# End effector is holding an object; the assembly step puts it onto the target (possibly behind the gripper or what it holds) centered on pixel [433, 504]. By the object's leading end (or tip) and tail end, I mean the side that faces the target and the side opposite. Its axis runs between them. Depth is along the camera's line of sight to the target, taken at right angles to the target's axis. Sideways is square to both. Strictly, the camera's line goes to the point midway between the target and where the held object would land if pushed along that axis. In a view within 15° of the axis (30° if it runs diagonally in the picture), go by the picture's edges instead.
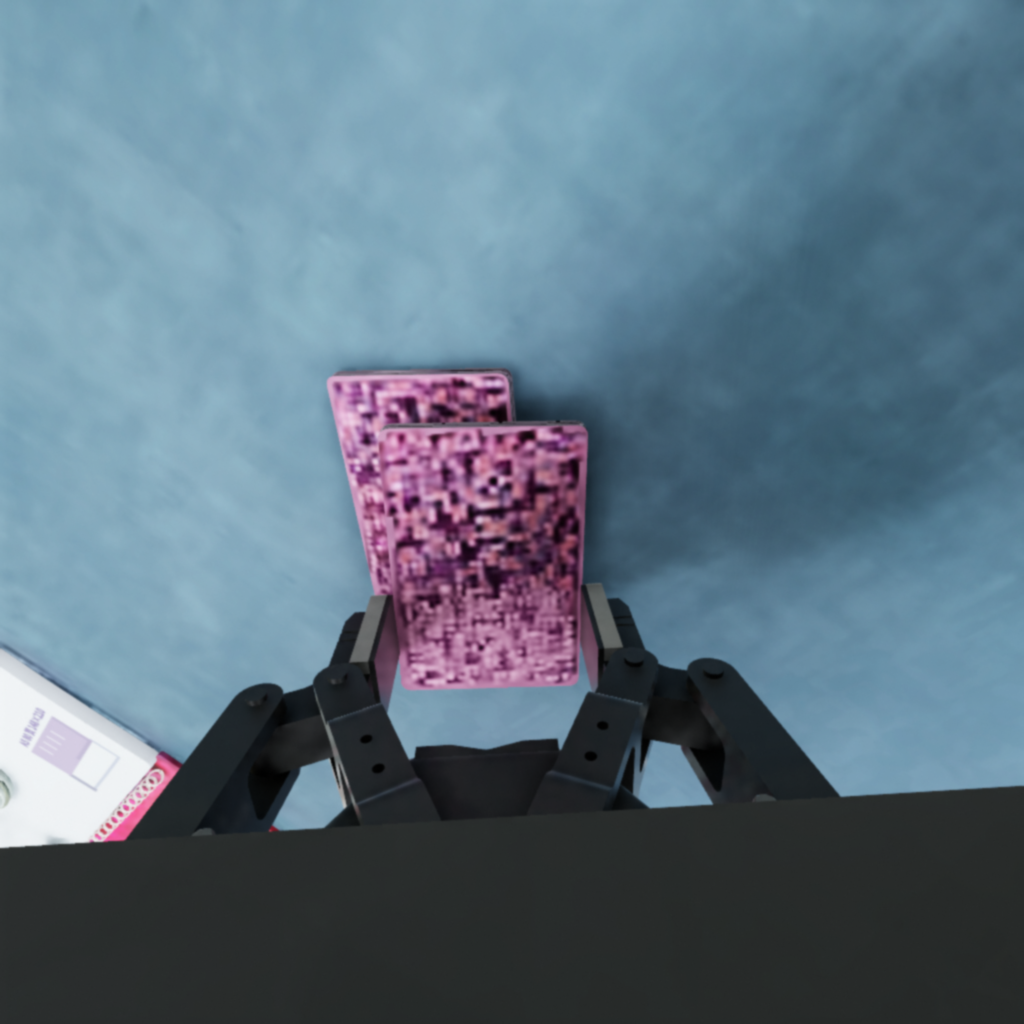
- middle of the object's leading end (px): (487,560)
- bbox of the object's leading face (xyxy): [379, 420, 585, 679]
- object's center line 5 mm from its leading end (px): (486,568)
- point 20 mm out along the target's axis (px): (413,535)
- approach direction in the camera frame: [0.21, -0.49, 0.85]
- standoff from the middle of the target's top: 16 mm
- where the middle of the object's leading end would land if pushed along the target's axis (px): (498,534)
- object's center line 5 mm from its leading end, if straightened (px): (483,569)
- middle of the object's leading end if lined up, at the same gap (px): (417,529)
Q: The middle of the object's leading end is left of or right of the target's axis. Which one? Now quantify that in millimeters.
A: right, 24 mm
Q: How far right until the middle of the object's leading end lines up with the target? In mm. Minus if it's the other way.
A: -24
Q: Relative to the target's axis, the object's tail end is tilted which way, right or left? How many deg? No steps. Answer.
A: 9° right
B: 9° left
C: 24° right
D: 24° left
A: A
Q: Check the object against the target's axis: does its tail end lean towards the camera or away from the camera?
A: towards
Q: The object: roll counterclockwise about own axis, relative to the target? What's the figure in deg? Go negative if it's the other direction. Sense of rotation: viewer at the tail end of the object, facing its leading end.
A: -3
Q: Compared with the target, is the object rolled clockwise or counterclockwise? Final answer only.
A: clockwise
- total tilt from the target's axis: 16°
